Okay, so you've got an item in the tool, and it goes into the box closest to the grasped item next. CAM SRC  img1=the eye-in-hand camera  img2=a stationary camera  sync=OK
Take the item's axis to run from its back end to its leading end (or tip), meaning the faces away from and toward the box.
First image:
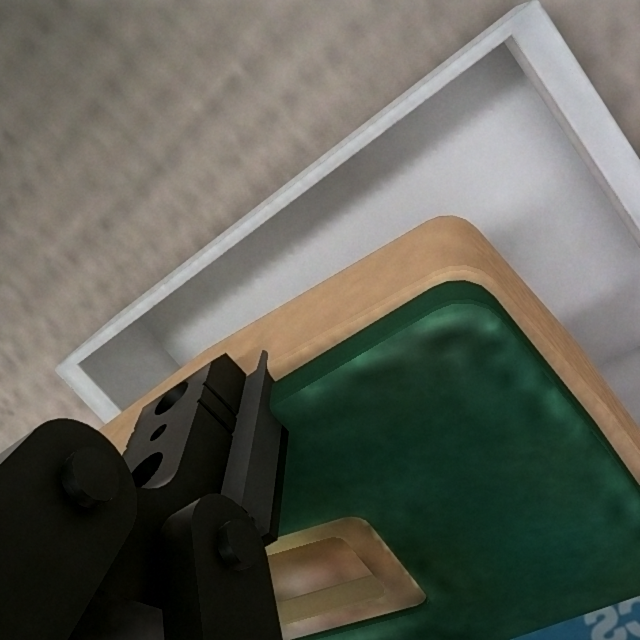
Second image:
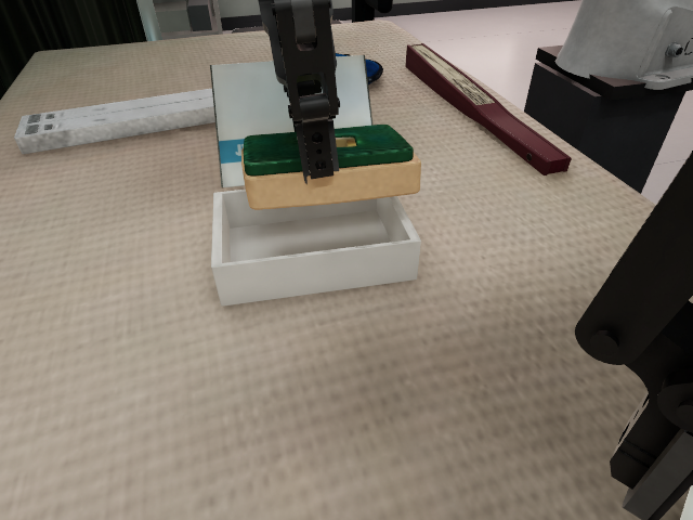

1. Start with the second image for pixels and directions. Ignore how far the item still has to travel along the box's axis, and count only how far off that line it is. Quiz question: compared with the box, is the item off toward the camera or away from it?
Away from it
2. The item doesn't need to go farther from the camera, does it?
No, it doesn't.
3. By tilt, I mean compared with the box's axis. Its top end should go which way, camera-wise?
Toward the camera.
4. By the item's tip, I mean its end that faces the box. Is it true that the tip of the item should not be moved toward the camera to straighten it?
Yes
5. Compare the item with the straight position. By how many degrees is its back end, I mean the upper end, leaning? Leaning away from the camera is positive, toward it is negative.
+9°
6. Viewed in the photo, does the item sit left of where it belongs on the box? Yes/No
No
